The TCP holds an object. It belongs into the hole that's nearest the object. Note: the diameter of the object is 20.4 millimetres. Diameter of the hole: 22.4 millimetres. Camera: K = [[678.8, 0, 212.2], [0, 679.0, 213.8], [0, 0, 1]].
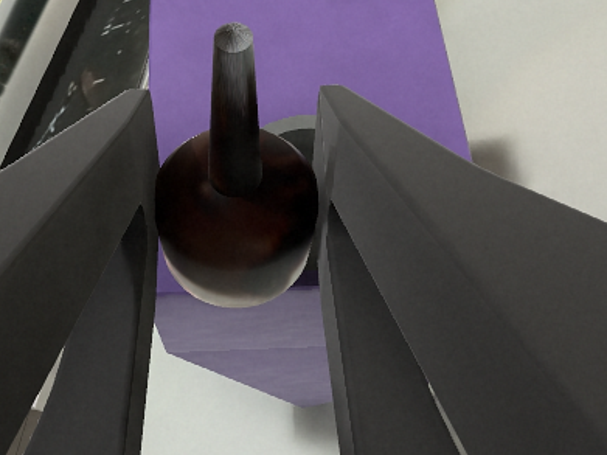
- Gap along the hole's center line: 6.3 mm
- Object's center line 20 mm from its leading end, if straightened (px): [232, 168]
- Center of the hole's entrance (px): [311, 188]
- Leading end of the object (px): [235, 241]
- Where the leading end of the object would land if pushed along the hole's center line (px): [236, 259]

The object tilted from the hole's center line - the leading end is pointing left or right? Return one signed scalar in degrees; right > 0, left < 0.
-1

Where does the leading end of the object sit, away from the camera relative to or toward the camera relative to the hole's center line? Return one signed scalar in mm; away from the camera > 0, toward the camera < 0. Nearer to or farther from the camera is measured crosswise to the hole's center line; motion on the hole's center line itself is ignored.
-13.0

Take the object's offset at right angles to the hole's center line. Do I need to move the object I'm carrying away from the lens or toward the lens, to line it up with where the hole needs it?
I need to move it away from the lens.
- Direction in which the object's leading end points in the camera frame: [0.04, 0.45, 0.89]
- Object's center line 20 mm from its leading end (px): [234, 169]
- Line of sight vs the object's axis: 24 deg
